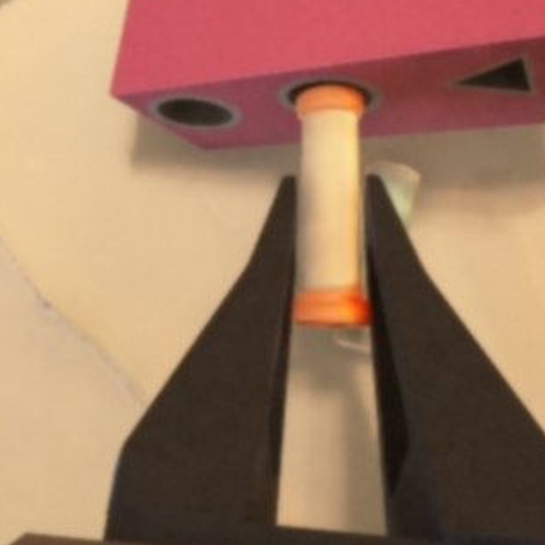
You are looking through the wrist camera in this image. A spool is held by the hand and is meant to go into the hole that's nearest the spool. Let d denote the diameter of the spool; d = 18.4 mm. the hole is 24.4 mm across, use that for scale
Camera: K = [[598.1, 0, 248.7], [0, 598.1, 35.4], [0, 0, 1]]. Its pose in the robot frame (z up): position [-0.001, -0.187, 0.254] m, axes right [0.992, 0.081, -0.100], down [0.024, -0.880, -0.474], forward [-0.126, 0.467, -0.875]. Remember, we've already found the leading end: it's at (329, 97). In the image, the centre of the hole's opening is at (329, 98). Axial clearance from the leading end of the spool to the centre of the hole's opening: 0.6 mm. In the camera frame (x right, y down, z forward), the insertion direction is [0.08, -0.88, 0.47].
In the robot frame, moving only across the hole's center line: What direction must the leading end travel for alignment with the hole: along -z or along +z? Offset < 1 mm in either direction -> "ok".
-z
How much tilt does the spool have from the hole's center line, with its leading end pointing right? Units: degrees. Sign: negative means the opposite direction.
-2
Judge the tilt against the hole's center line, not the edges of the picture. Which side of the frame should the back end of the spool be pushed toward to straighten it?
Left
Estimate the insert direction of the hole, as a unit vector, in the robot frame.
[0.00, 1.00, 0.00]
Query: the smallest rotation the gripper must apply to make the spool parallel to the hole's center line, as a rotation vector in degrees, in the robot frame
[2, 0, -1]
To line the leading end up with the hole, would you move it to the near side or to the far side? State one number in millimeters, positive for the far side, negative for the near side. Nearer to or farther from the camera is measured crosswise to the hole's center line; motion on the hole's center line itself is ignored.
2.1
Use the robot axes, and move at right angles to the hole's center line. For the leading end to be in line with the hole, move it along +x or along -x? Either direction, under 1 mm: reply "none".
none
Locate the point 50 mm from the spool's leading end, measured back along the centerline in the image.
(331, 288)
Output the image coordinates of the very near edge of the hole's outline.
(329, 80)
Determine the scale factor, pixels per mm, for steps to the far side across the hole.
1.3
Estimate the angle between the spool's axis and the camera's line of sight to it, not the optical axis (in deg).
66°
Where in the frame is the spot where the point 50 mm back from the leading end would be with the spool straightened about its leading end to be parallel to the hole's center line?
(325, 288)
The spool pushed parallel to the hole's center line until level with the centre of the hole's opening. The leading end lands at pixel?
(329, 95)
